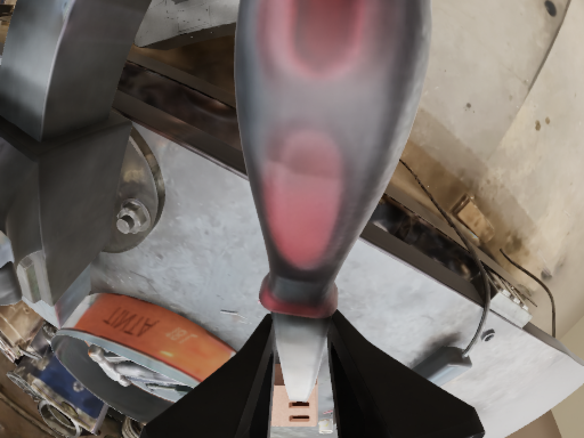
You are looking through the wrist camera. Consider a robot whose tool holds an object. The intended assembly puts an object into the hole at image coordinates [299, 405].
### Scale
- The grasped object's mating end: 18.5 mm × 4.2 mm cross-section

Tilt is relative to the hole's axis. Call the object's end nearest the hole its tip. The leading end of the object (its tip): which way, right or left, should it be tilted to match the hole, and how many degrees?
Right, 7°
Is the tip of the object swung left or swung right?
It's swung left.
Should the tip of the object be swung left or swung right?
It should be swung right.
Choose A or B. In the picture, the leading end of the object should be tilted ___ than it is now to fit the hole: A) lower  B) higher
B
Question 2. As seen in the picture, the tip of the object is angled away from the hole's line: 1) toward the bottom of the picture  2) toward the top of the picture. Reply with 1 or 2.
1
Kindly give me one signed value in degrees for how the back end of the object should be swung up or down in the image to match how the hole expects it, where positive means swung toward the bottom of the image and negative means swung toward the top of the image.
+13°
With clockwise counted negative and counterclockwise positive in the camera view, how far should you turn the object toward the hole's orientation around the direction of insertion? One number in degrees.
+7°
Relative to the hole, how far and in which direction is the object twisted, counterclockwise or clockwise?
It's twisted 7° clockwise.
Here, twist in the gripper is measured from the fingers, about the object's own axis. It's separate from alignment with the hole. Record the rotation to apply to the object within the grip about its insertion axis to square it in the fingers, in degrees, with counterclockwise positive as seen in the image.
+8°
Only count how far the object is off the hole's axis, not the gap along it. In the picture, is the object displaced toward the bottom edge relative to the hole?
No
